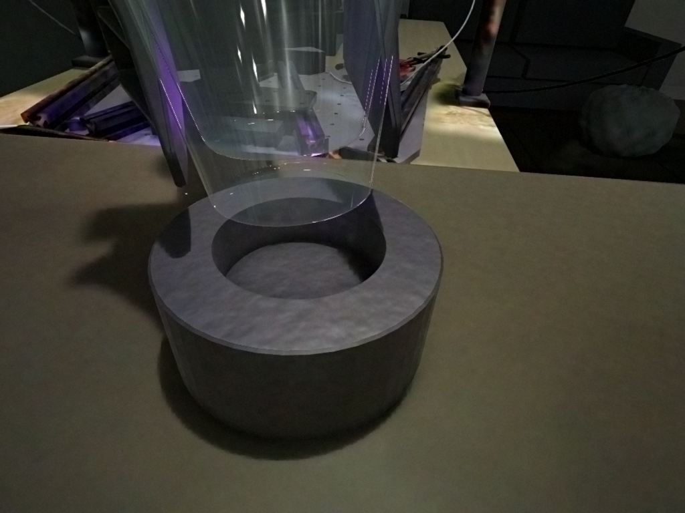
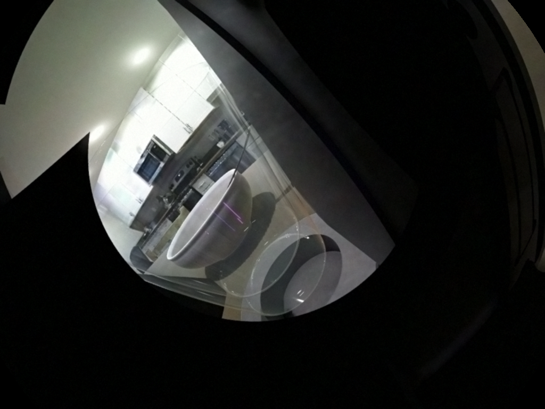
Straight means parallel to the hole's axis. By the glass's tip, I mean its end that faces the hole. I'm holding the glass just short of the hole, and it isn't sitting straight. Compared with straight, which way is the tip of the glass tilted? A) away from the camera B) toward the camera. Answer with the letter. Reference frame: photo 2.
A

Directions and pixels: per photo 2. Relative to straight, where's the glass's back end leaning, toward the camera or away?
It's leaning toward the camera.

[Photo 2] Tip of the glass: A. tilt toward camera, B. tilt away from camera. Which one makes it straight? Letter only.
A

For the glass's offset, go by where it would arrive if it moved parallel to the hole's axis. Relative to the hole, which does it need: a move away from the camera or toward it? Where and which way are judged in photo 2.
away
